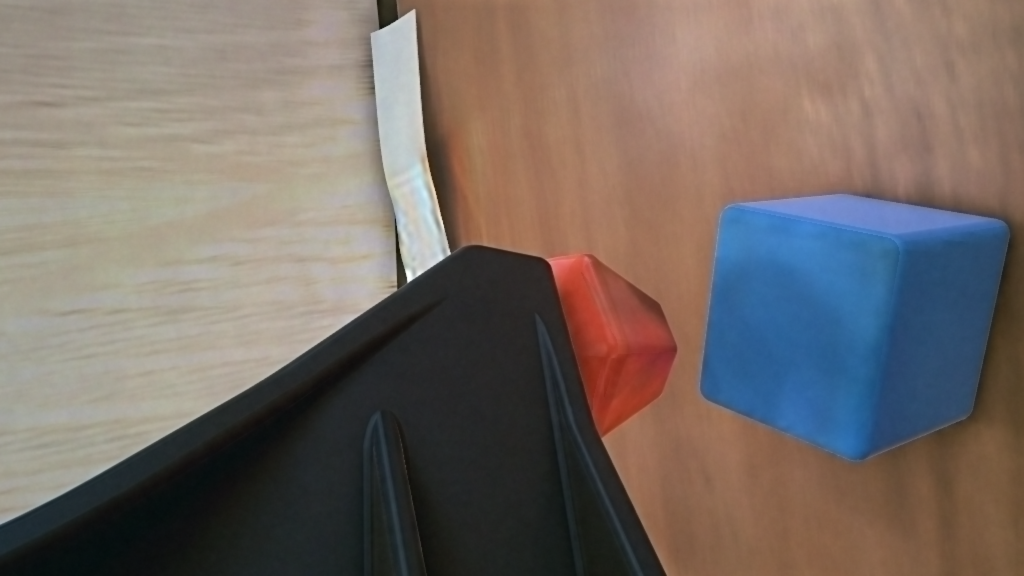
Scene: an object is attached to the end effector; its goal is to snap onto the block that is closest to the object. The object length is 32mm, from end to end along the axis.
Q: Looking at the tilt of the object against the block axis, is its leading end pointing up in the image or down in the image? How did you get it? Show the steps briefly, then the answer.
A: Leading end at x=645, y=349
10 mm back along its center line: x=588, y=349
If it were straight, that would be at x=595, y=360
The difference has a component of 12.6 px up in the image
At about 7.11 px/mm, that's 12.6 / 7.11 = 1.8 mm
Its rear end leans asin(1.8 / 10) = 10° that way, so its leading end points down in the image
So: Down
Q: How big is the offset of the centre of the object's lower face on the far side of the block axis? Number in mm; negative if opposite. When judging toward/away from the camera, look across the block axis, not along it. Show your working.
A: Leading end at x=645, y=349, block at x=785, y=327
Gap along the axis ≈ 8.6 mm
Pushed straight on, it lands at x=684, y=340
Its miss has a component of 100.6 px away from the camera
Scale that way ≈ 5.43 px/mm
Offset = 100.6 / 5.43 = 18.5 mm
So: 18.5
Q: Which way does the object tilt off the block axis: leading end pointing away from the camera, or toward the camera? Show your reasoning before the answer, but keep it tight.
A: Leading end at x=645, y=349
10 mm back along its center line: x=588, y=349
If it were straight, that would be at x=595, y=360
The difference has a component of 5.2 px away from the camera
At about 4.73 px/mm, that's 5.2 / 4.73 = 1.1 mm
Its rear end leans asin(1.1 / 10) = 6° that way, so its leading end points toward the camera
So: Toward
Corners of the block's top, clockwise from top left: x=716, y=200, x=900, y=239, x=861, y=469, x=693, y=398
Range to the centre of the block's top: 13.3 cm
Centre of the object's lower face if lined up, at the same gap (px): x=745, y=337
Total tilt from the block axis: 12°
